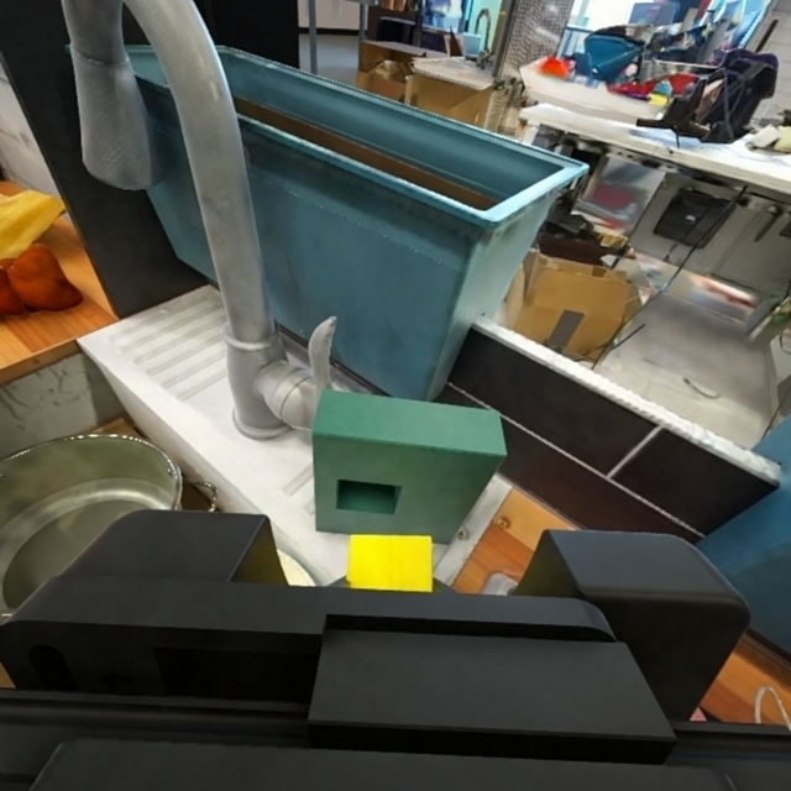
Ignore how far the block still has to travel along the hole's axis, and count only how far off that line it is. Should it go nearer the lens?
No
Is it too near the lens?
Yes
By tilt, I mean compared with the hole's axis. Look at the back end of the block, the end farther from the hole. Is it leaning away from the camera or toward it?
Away
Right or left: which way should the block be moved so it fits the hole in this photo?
left
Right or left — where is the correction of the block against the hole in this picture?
Left
